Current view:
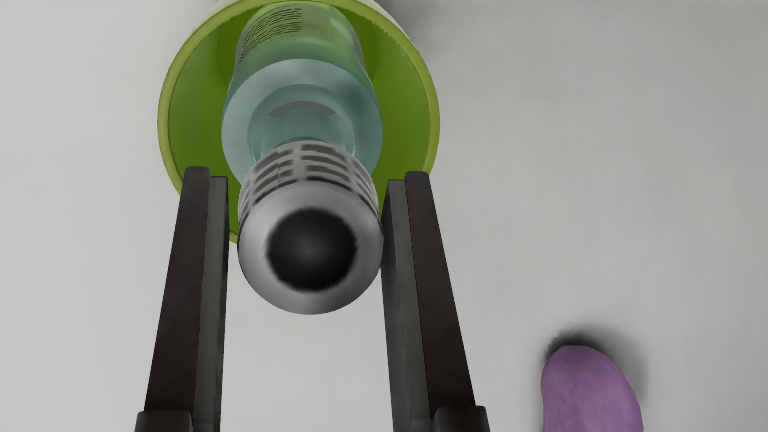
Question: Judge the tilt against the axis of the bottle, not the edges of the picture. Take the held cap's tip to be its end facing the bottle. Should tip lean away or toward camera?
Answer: toward
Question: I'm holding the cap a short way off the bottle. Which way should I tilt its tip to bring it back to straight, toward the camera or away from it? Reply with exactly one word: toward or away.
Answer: toward
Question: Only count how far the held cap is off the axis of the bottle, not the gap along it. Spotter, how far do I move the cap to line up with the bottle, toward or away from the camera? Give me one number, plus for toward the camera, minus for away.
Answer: -2.0 mm
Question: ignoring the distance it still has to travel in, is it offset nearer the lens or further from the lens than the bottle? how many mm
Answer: nearer the lens, 2.0 mm
